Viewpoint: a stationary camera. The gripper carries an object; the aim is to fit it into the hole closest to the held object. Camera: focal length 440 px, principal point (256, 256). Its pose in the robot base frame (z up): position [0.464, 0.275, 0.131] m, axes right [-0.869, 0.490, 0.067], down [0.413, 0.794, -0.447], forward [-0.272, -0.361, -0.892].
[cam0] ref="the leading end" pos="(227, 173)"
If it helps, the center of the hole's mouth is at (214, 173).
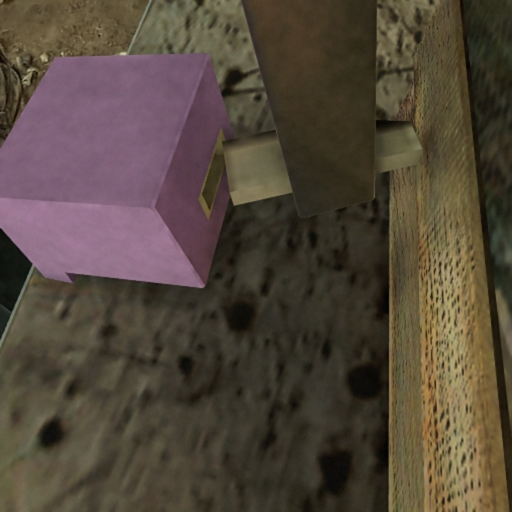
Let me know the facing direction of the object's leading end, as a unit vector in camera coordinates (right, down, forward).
[-0.98, 0.20, 0.05]

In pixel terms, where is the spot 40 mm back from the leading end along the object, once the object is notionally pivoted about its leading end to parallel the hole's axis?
(381, 179)

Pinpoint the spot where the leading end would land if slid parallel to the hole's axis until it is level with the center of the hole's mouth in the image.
(215, 172)

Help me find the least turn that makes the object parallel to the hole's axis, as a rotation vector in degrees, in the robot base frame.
[-3, 5, -20]

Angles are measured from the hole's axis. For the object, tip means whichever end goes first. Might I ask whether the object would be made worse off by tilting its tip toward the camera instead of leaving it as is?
Yes

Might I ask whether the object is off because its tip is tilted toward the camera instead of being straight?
Yes

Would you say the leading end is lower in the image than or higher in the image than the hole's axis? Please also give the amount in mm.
Higher, 0.2 mm

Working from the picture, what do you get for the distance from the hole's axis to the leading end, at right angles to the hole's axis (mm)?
0.3 mm
